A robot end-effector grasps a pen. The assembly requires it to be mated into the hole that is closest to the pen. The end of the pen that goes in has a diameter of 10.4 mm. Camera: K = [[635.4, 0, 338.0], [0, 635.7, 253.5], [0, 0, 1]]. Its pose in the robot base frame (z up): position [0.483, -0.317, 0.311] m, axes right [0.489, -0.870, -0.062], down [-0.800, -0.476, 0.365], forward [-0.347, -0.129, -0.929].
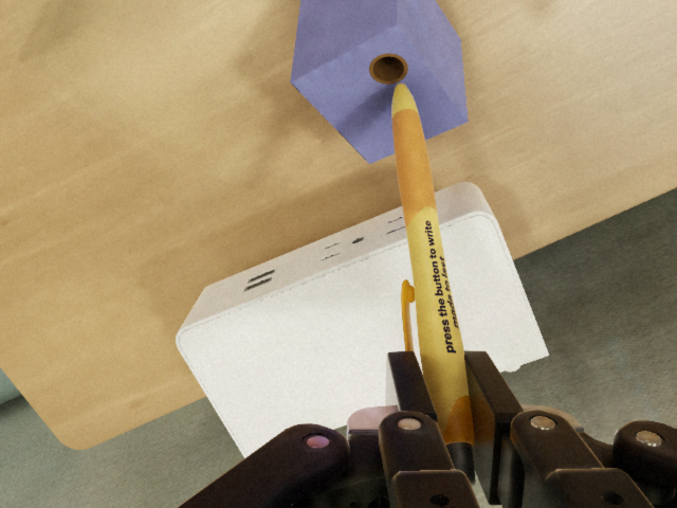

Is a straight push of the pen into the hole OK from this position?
No. Tilt the pen's rear end 5° to the left, pivoting on its leading end. Shift the pen 4.3 mm to the left and 5.7 mm toward the viewer. Then guide it straight in.

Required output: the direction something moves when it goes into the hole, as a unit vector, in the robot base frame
[0.50, 0.29, -0.82]

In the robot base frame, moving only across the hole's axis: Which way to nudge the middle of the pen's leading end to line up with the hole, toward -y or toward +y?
+y

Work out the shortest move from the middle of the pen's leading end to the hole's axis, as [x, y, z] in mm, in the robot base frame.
[1.7, 6.2, 3.2]

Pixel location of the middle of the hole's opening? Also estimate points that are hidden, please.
[388, 69]

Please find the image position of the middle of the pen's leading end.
[400, 87]

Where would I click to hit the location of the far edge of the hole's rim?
[388, 81]

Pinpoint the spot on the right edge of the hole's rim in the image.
[404, 68]

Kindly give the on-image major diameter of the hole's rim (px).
31 px

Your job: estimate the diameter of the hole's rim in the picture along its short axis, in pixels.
25 px

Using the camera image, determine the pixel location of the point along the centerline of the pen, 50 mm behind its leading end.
[417, 195]

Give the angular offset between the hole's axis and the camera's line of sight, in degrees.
40°

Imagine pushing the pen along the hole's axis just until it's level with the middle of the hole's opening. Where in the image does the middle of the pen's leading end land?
[400, 81]
